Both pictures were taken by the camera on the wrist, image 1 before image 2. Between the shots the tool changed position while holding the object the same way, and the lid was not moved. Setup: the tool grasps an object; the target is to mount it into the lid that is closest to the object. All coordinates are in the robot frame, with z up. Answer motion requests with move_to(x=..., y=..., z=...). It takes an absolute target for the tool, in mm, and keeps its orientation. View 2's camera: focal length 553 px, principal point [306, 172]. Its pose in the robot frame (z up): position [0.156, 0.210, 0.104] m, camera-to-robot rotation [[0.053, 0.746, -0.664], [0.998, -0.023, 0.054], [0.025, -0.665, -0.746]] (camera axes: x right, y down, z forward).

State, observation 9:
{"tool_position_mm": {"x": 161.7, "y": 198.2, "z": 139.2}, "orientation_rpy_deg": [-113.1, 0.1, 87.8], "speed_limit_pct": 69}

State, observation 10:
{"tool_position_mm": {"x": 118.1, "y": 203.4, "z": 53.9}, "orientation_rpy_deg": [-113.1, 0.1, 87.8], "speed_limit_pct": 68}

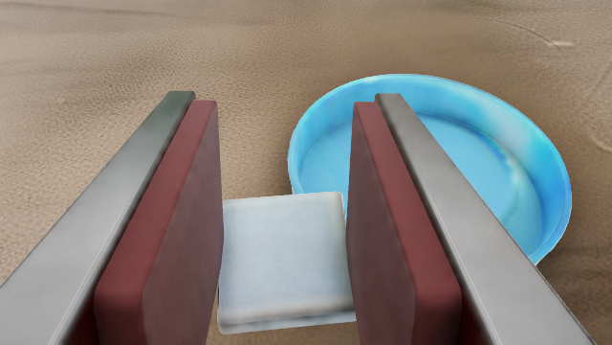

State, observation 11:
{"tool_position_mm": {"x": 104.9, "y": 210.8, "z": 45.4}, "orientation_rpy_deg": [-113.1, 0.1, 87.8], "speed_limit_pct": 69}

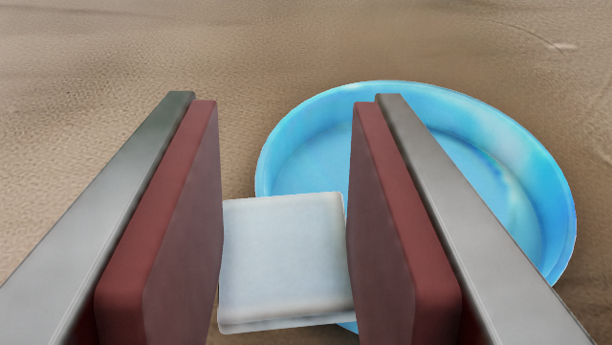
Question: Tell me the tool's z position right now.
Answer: 45.4 mm

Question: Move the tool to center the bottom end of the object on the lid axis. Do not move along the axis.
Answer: move_to(x=72.5, y=239.2, z=45.4)

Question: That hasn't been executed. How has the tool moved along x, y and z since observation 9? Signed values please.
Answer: {"x": -56.8, "y": 12.6, "z": -93.8}

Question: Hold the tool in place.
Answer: move_to(x=104.9, y=210.8, z=45.4)
